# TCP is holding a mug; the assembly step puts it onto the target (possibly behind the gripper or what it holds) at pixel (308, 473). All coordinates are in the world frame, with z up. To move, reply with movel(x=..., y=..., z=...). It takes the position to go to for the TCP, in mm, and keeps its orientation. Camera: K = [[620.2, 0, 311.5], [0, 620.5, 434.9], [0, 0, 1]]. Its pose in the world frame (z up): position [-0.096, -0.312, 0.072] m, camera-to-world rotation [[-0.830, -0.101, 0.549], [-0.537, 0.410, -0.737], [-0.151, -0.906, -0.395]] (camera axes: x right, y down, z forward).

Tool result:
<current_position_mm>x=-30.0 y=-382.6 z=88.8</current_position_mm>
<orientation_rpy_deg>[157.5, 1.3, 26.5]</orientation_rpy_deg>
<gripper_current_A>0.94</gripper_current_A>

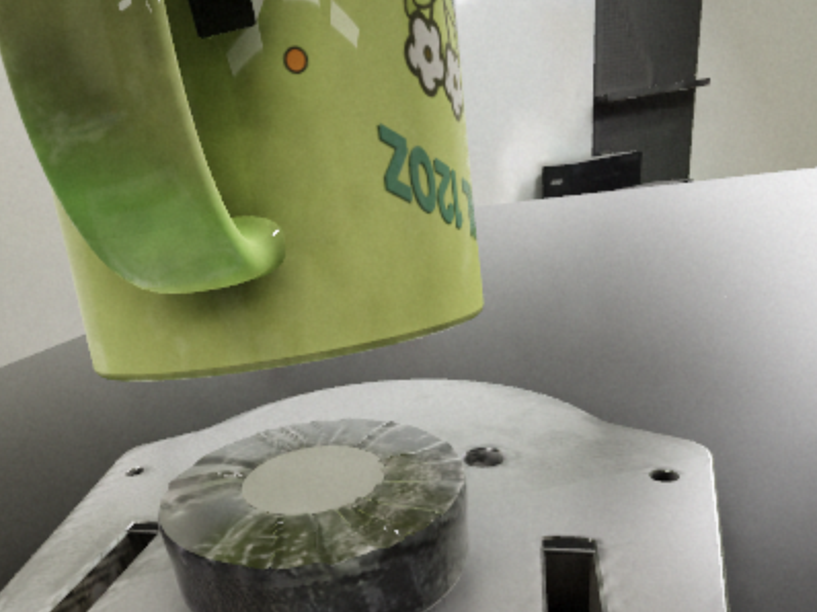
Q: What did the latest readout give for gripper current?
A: 0.94 A
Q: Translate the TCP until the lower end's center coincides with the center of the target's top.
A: movel(x=-34.3, y=-375.4, z=57.8)
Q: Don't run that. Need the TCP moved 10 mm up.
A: movel(x=-30.0, y=-382.6, z=98.8)
